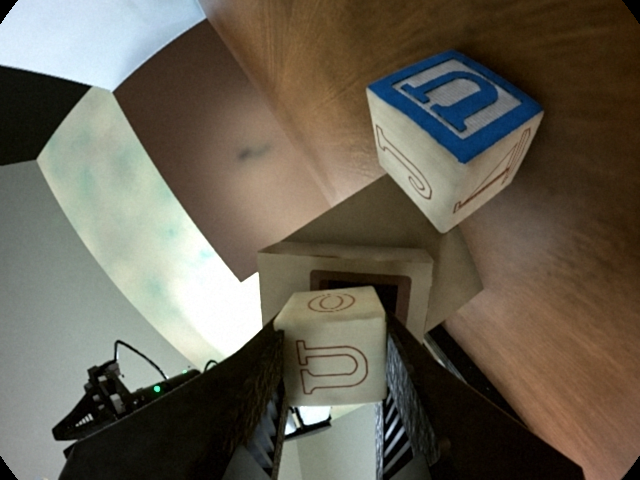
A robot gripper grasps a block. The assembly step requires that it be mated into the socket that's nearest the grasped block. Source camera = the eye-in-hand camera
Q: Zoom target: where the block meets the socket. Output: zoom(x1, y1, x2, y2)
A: zoom(230, 230, 440, 440)
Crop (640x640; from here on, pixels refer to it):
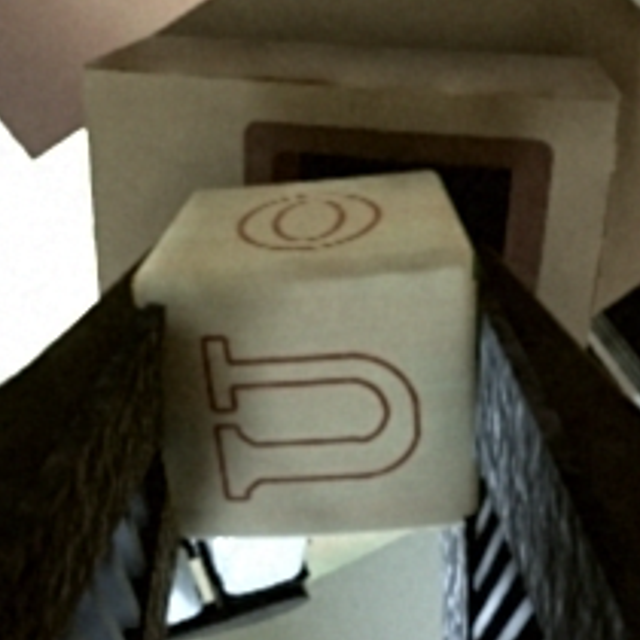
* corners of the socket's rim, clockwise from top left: (271, 150), (521, 168), (495, 383), (269, 359)
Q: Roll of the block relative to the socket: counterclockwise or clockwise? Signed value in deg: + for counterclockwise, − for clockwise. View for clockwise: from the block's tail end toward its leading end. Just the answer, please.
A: 7.5
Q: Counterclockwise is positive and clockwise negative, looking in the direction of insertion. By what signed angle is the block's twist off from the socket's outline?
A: +7.5°
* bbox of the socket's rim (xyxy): [269, 150, 521, 383]
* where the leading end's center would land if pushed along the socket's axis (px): (335, 270)
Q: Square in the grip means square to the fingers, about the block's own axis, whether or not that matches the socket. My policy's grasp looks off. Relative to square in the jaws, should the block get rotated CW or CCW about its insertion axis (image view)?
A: CW
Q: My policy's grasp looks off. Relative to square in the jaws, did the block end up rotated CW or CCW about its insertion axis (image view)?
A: CCW
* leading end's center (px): (324, 295)
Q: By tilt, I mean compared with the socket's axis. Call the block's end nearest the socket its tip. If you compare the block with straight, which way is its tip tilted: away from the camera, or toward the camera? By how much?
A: Away from the camera, 8.0 degrees
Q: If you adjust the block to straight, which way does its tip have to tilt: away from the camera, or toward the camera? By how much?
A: Toward the camera, 8.0 degrees
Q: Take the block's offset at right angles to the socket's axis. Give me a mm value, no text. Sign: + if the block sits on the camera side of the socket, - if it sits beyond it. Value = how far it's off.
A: -2.0
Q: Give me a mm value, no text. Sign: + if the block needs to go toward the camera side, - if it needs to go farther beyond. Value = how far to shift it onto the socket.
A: 2.0
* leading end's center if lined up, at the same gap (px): (381, 299)
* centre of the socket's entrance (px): (388, 273)
